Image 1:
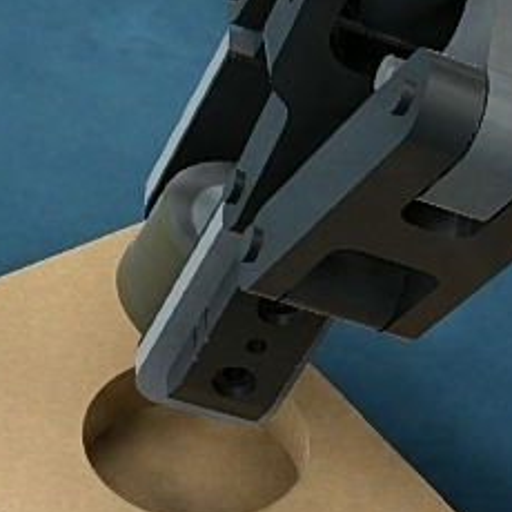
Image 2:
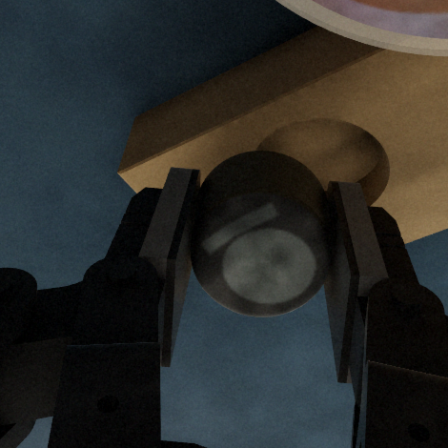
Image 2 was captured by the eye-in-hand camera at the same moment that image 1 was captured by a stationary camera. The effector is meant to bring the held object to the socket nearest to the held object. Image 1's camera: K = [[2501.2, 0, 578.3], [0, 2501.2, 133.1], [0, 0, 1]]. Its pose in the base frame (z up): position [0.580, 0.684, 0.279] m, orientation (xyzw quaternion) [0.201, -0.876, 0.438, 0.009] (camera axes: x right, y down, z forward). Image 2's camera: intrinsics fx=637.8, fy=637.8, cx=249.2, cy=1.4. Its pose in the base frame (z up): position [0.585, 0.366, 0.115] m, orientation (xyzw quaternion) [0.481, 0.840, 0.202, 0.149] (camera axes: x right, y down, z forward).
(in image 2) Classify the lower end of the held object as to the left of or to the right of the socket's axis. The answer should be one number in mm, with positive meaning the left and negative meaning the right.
14
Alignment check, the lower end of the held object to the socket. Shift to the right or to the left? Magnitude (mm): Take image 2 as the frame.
right, 14 mm
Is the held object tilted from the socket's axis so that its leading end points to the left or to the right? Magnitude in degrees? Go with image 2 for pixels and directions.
left, 1°
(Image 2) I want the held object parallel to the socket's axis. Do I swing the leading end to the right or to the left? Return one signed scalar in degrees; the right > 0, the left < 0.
1
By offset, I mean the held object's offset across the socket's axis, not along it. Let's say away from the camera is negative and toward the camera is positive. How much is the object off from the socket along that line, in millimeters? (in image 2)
+2 mm
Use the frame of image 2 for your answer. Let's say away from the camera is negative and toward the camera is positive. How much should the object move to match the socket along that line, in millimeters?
-2 mm
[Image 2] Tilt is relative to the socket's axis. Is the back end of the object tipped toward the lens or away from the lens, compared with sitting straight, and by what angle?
Toward the lens, 17°
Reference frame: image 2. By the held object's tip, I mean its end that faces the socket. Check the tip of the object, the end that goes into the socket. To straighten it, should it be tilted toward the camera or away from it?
Toward the camera
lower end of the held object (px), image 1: [209, 305]
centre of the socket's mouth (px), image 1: [196, 436]
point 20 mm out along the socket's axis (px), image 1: [210, 343]
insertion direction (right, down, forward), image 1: [-0.19, 0.76, 0.62]
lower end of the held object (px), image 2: [261, 211]
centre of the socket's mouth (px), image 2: [319, 172]
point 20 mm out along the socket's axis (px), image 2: [323, 236]
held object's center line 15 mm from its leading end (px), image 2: [260, 249]
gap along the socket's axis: 15 mm
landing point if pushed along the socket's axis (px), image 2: [264, 167]
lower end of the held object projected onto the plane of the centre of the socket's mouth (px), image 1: [200, 371]
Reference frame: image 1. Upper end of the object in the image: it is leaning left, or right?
right
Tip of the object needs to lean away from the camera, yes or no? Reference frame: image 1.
Yes
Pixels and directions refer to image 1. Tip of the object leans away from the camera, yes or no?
No
